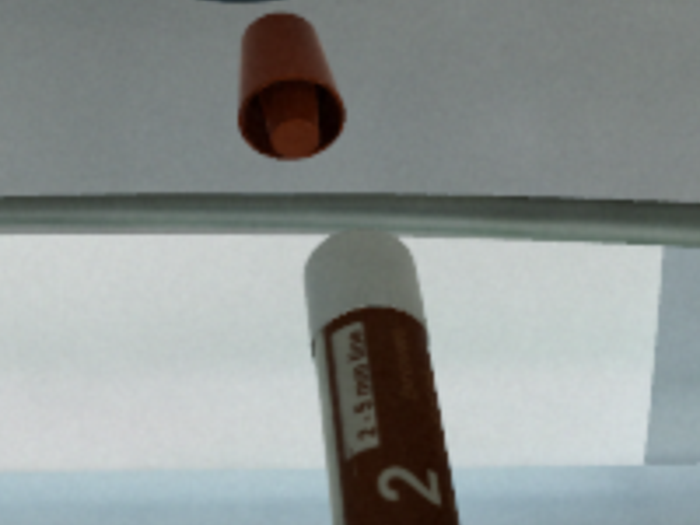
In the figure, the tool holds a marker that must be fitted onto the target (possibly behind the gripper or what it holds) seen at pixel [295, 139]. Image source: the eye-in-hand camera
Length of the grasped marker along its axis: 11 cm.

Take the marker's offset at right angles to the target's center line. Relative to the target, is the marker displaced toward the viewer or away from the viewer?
Away from the viewer
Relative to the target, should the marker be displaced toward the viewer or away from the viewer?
Toward the viewer
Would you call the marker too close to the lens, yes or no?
No
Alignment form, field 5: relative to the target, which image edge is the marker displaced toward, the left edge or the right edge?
Right edge
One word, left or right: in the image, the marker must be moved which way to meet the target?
left
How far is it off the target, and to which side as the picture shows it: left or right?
6 mm to the right
